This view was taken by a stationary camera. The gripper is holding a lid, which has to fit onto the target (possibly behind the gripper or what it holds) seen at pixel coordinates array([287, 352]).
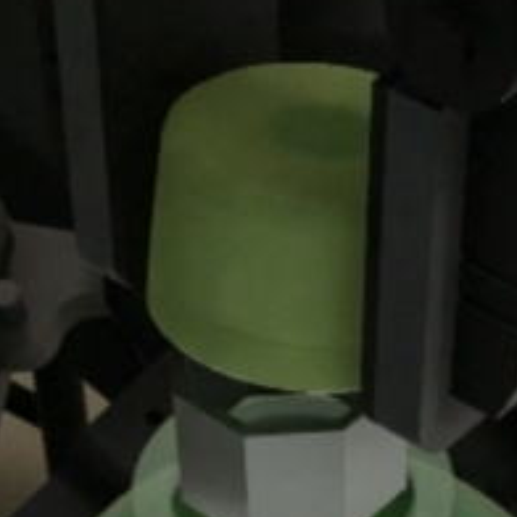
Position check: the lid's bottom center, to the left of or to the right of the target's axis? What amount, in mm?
1.7 mm right
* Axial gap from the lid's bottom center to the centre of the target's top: 7.4 mm
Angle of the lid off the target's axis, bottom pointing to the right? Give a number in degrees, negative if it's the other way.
-7
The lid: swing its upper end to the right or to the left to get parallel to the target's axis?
Left
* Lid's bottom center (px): (303, 303)
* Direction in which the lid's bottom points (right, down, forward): [-0.09, 0.80, 0.60]
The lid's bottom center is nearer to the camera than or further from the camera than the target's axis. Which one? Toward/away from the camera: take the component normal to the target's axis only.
Nearer
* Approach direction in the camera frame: [0.04, 0.70, 0.72]
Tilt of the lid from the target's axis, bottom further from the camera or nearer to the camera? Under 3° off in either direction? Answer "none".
Nearer
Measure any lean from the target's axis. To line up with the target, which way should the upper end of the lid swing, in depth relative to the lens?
Toward the lens
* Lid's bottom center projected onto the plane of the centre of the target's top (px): (305, 362)
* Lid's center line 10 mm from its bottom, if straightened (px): (300, 219)
